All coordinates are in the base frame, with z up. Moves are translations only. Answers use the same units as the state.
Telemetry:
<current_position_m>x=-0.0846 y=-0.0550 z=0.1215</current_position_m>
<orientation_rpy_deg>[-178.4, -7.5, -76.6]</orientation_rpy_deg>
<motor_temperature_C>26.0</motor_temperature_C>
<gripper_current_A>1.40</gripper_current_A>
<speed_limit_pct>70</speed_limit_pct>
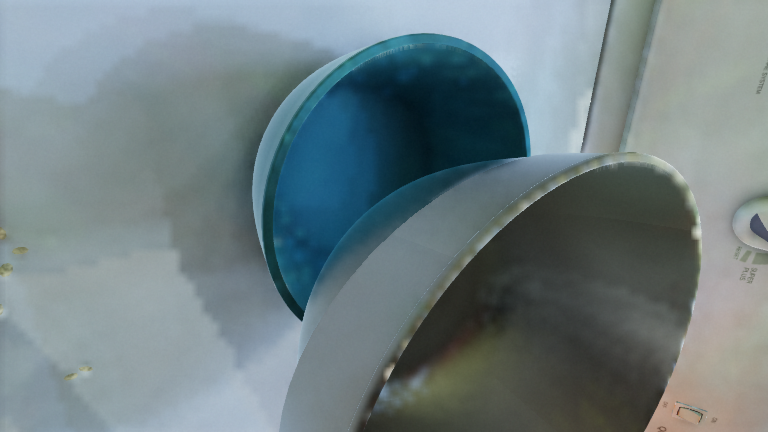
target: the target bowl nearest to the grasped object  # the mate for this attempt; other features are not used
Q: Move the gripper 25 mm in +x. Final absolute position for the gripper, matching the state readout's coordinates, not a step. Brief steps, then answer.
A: Now at x=-0.0846 y=-0.0550 z=0.1215
Move by x=0.0250 y=0.0000 z=0.0000
x: -0.0846 + 0.0250 = -0.0596
y: -0.0550 + 0.0000 = -0.0550
z: 0.1215 + 0.0000 = 0.1215
Final answer: x=-0.0596 y=-0.0550 z=0.1215
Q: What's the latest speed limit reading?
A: 70%
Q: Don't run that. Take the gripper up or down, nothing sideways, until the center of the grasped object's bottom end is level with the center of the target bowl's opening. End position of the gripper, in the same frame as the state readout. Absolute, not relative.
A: x=-0.0846 y=-0.0550 z=0.1069
